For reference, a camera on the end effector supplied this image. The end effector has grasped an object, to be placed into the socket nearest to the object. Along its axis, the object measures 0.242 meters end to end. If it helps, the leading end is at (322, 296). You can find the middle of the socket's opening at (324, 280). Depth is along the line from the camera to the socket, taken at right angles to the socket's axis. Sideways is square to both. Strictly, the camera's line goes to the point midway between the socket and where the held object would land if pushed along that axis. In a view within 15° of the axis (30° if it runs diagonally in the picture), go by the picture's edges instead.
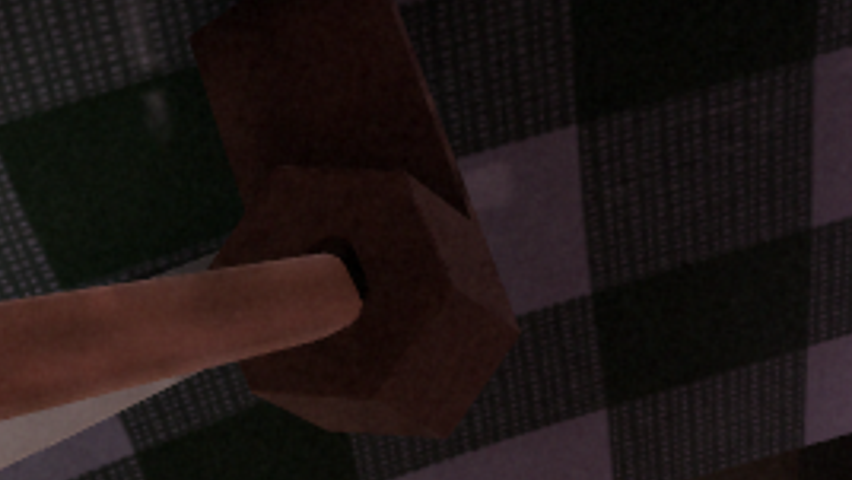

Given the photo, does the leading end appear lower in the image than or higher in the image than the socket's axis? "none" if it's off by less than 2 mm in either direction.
none
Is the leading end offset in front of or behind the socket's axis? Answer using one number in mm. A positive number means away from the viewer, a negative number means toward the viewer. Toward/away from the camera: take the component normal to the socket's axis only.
-5.3
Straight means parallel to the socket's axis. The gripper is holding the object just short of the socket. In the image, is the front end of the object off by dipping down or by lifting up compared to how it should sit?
up
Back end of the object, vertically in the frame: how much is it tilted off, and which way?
9°, down
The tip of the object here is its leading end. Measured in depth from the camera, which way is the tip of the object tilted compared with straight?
Away from the camera
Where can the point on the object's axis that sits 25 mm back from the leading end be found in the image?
(240, 313)
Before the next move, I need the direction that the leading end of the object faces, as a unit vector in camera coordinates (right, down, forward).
[0.28, -0.12, 0.95]
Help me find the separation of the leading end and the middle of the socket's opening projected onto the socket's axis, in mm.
11.2 mm
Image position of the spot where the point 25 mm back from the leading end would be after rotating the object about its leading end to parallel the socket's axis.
(206, 227)
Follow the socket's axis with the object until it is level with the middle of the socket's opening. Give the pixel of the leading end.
(367, 324)
